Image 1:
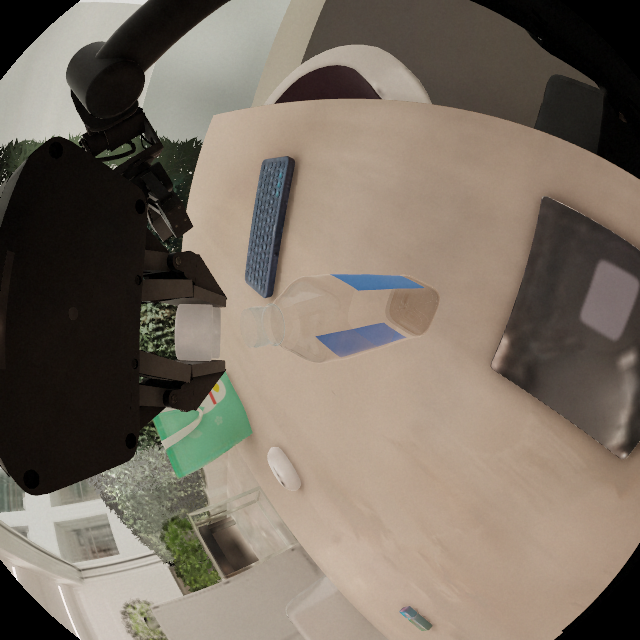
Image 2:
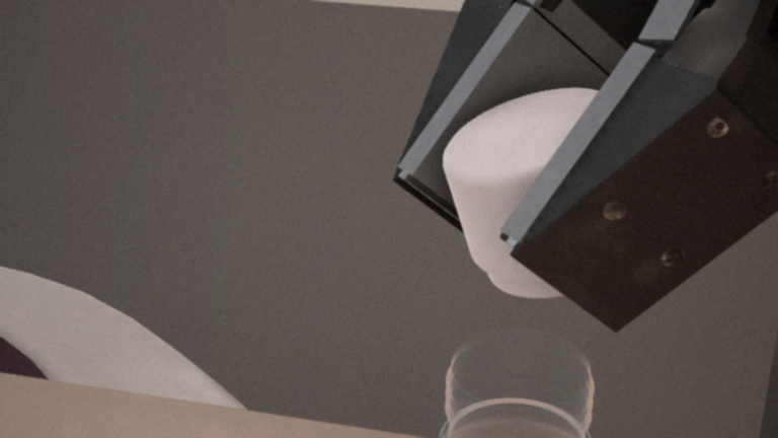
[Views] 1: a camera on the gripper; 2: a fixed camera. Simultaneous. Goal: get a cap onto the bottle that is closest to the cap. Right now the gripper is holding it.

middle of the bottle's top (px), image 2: (520, 376)
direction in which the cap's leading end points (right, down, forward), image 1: [0.92, 0.04, 0.40]
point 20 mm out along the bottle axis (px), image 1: (222, 332)
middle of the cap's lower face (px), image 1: (219, 333)
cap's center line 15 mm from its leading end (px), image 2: (545, 177)

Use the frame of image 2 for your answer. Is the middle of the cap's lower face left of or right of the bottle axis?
right

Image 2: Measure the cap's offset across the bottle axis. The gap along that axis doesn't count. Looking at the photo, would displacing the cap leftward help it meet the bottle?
Yes
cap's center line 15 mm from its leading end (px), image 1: (193, 332)
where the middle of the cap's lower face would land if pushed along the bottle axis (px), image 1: (256, 327)
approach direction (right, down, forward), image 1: [0.76, -0.12, 0.64]
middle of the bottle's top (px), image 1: (251, 327)

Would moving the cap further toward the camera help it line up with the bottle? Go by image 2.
Yes

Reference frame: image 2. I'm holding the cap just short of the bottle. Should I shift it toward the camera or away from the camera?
I should shift it toward the camera.

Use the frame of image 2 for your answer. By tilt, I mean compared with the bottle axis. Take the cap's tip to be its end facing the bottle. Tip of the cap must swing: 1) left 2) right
1
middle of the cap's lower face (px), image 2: (567, 251)
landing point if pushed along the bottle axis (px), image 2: (558, 366)

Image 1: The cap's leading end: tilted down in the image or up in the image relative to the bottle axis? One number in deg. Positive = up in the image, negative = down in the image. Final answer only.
-10

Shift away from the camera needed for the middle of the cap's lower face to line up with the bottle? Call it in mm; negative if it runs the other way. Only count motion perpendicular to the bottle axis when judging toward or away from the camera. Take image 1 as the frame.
8.0
